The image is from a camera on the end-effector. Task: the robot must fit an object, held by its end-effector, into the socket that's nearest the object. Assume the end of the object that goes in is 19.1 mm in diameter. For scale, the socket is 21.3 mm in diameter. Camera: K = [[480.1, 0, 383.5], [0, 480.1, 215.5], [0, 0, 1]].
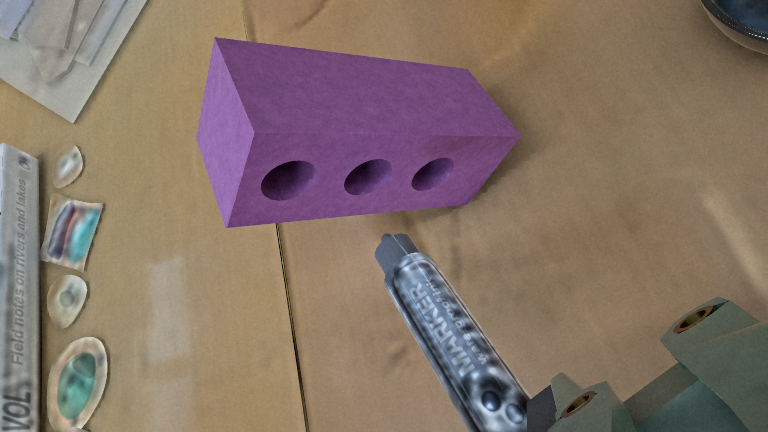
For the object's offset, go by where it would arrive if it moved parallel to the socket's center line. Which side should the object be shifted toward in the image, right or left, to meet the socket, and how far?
Right, 5.2 mm
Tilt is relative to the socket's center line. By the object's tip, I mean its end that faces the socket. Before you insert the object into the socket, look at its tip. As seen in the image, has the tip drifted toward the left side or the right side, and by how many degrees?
The left side, 4 degrees
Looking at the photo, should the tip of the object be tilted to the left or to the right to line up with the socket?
To the right.
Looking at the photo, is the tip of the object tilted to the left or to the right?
To the left.
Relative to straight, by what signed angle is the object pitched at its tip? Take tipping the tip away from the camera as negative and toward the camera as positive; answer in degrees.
-11°
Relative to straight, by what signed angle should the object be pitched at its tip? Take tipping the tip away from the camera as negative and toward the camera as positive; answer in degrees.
+11°
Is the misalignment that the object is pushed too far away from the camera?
No
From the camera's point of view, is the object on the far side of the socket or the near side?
The near side
